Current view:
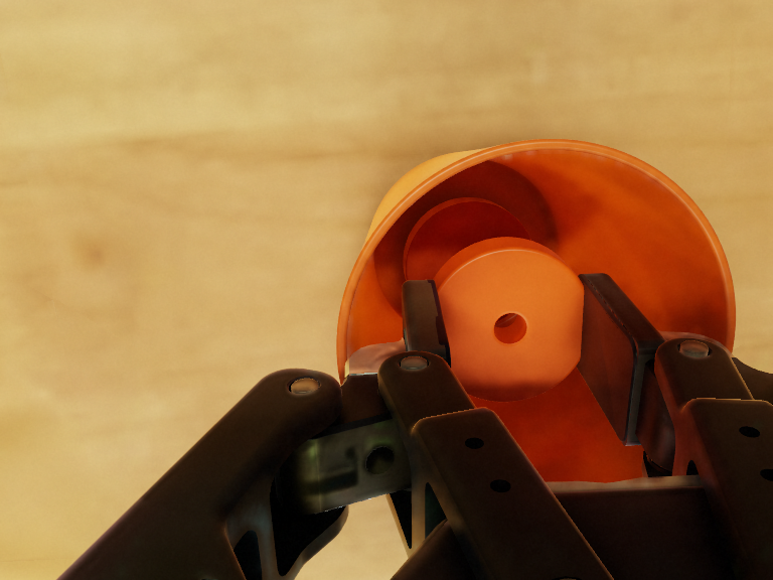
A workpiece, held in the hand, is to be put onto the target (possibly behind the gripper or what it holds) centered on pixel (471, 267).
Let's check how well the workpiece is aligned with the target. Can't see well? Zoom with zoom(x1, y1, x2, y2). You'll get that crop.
zoom(380, 150, 650, 420)
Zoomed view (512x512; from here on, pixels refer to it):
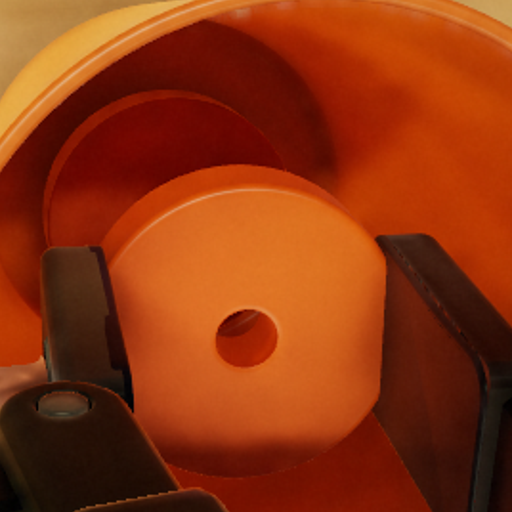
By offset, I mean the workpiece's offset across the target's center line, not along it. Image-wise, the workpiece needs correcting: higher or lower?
Higher
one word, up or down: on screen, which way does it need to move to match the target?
up
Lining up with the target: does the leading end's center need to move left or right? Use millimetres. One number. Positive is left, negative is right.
0.6
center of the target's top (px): (172, 222)
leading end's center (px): (229, 308)
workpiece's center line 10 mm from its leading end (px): (245, 338)
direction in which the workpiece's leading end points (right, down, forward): [-0.04, -0.32, 0.95]
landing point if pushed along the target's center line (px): (175, 234)
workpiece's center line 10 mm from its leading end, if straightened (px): (248, 333)
